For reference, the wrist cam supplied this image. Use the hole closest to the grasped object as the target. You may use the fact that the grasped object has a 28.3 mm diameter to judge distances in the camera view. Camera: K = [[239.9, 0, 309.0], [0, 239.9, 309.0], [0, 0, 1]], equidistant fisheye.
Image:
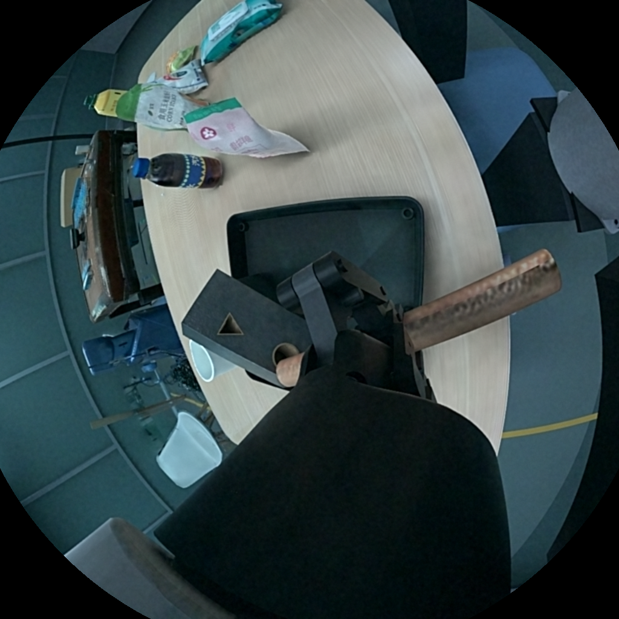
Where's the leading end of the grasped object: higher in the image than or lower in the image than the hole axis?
lower
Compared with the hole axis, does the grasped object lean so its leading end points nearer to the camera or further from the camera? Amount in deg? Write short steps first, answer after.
Leading end at (286, 373)
50 mm back along its center line: (324, 361)
If it were straight, that would be at (308, 366)
The difference has a component of 17.5 px further from the camera
At about 1.03 px/mm, that's 17.5 / 1.03 = 17.0 mm
Its rear end leans asin(17.0 / 50) = 20° that way, so its leading end points nearer to the camera
Answer: 20° nearer
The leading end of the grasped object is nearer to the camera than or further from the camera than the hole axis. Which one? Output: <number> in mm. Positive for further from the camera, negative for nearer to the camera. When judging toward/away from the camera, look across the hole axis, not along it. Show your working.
Leading end at (286, 373), hole at (286, 357)
Gap along the axis ≈ 15.1 mm
Pushed straight in, it lands at (281, 374)
Its miss has a component of 11.6 px nearer to the camera
Scale that way ≈ 0.85 px/mm
Offset = 11.6 / 0.85 = 13.6 mm
Answer: -13.6
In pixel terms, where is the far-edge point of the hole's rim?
(297, 353)
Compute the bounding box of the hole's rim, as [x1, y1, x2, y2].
[274, 344, 298, 370]
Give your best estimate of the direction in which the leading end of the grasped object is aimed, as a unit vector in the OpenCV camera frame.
[-0.71, 0.37, 0.59]
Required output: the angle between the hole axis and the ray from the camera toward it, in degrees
24
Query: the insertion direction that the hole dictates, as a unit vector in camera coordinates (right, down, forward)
[-0.45, 0.35, 0.82]
